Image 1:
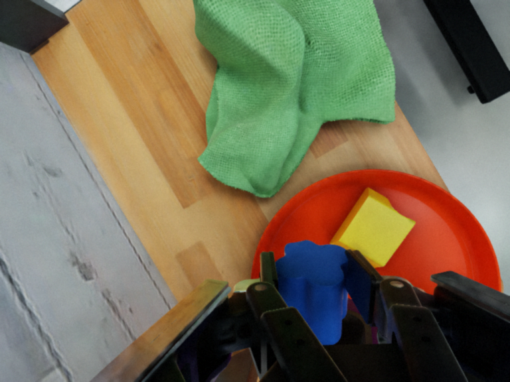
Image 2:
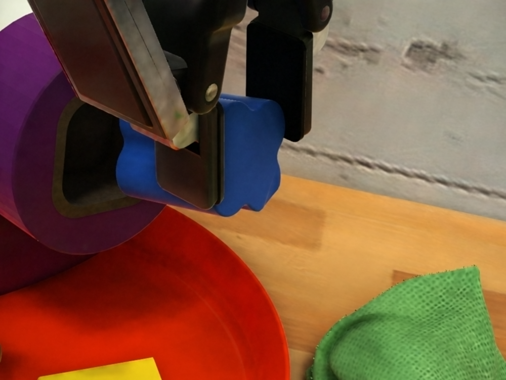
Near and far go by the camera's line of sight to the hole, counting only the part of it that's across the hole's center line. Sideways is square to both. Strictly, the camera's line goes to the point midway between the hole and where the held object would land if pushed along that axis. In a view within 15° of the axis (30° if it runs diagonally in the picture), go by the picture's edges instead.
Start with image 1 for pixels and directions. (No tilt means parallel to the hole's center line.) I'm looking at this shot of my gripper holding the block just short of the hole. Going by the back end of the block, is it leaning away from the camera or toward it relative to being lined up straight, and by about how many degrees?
Toward the camera, 12°

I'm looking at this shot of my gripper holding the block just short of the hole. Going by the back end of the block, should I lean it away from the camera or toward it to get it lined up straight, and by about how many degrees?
Away from the camera, 12°

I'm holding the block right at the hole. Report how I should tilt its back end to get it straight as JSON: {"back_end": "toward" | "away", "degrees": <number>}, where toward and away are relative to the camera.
{"back_end": "away", "degrees": 12}

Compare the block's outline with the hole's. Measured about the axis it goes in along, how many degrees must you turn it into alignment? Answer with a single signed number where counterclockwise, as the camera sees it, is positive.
+8 degrees

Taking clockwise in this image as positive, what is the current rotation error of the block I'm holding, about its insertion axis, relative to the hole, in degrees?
+8°

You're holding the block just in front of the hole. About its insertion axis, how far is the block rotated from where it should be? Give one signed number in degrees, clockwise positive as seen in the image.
+8°

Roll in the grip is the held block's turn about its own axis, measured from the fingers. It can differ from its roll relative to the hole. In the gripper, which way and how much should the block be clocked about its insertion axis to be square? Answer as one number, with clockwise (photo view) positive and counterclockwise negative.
-26°

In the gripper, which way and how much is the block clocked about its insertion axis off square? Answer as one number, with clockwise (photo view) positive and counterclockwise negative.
26°

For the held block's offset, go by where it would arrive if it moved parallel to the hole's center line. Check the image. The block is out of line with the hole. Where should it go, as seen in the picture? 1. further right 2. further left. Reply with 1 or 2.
1

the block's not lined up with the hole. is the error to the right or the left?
to the left

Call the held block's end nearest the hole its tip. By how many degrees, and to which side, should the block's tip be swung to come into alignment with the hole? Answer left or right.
9 degrees, left

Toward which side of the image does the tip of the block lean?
Right

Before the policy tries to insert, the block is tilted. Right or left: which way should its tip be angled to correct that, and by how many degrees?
Left, 9 degrees
